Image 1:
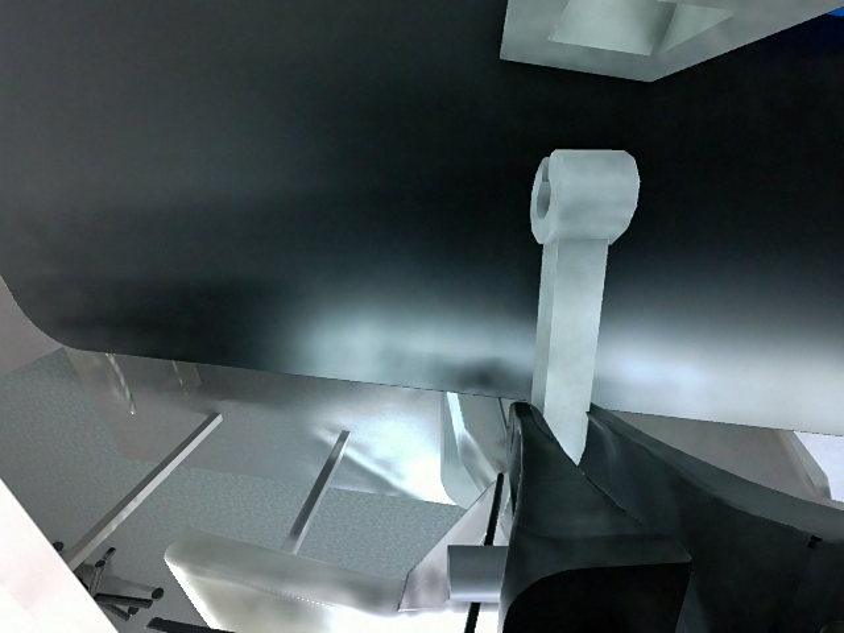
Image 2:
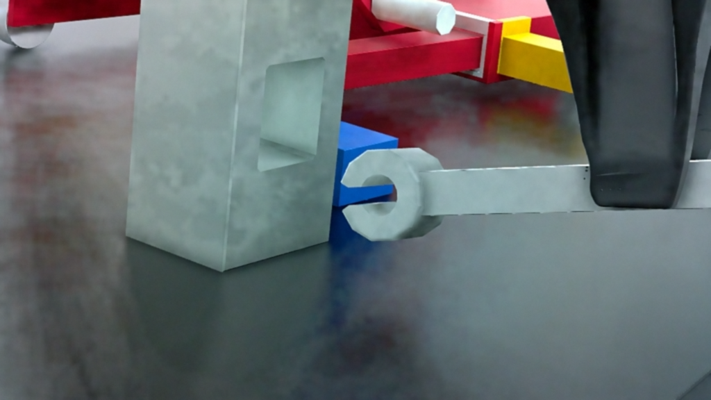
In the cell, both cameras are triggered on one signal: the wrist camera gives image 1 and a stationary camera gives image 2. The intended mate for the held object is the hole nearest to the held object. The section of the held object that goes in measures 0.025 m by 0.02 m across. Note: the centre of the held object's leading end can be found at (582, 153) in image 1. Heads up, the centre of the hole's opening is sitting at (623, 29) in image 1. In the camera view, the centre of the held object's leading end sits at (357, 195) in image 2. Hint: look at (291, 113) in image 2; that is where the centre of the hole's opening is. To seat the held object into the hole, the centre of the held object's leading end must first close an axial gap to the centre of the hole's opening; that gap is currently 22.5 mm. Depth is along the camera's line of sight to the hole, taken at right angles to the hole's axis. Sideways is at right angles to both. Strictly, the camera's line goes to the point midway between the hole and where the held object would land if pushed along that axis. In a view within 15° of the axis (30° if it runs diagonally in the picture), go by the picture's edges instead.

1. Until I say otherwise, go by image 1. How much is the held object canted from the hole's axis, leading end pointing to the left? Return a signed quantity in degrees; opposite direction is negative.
14
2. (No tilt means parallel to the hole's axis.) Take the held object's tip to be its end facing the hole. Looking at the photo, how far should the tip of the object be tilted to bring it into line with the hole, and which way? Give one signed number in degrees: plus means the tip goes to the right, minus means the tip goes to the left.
14°
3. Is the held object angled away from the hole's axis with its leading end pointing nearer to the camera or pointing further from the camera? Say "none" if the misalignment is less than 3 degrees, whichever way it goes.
Further
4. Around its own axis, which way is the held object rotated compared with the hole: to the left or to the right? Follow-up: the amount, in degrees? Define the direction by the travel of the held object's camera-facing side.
8 degrees right
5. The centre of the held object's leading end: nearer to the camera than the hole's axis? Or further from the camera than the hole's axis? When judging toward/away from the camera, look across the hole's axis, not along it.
Further
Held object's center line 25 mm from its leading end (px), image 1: (574, 245)
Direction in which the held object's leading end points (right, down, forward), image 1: [0.01, -0.98, -0.20]
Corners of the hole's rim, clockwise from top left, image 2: (266, 65), (325, 56), (315, 159), (257, 172)
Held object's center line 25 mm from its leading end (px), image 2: (437, 192)
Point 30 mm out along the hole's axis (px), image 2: (374, 138)
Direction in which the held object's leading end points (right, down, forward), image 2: [-0.88, 0.03, 0.48]
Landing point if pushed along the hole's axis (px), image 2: (296, 175)
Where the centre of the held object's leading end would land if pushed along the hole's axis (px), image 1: (616, 55)
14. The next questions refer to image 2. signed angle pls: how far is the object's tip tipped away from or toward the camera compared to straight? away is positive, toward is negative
-5°
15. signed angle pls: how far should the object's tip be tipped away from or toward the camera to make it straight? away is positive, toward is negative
+5°
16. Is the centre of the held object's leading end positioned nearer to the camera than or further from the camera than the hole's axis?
Further
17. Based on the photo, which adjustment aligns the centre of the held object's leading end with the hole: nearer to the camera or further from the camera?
Nearer
